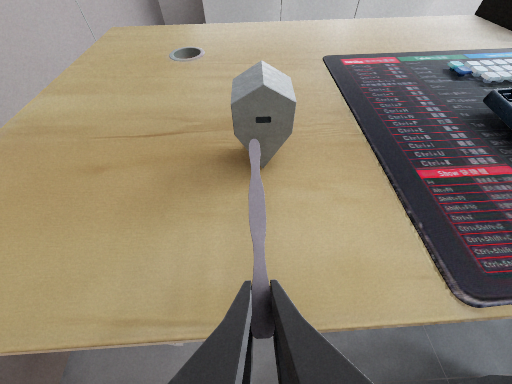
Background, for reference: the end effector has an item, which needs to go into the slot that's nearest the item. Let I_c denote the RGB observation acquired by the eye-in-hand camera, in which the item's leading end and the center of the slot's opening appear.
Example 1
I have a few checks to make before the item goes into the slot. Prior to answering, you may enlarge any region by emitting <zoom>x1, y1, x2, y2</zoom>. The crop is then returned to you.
<zoom>190, 90, 290, 190</zoom>
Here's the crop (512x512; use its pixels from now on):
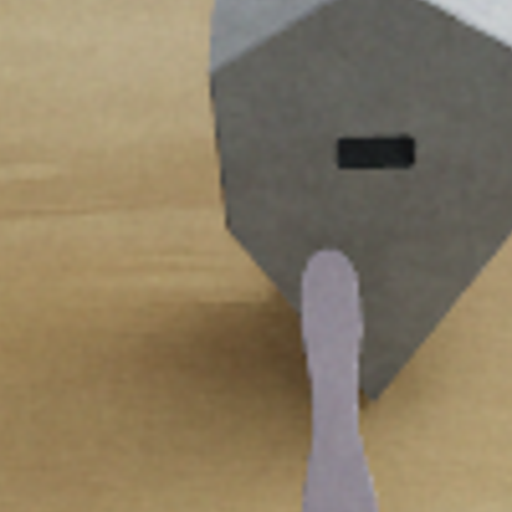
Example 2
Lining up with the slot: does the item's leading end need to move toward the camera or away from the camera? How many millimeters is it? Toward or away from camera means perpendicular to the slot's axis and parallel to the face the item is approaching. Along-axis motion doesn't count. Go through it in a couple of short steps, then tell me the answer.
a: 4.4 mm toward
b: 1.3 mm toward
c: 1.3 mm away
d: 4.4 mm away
Leading end at x=327, y=250, slot at x=376, y=152
Gap along the axis ≈ 28.8 mm
Pushed straight in, it lands at x=324, y=131
Its miss has a component of 24.3 px toward the camera
Scale that way ≈ 5.58 px/mm
Offset = 24.3 / 5.58 = 4.4 mm
Answer: d
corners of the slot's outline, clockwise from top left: x=335, y=137, x=417, y=135, x=415, y=167, x=335, y=169
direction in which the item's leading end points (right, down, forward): [-0.04, -0.80, 0.60]
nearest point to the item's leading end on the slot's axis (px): x=385, y=271
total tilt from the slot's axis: 1°
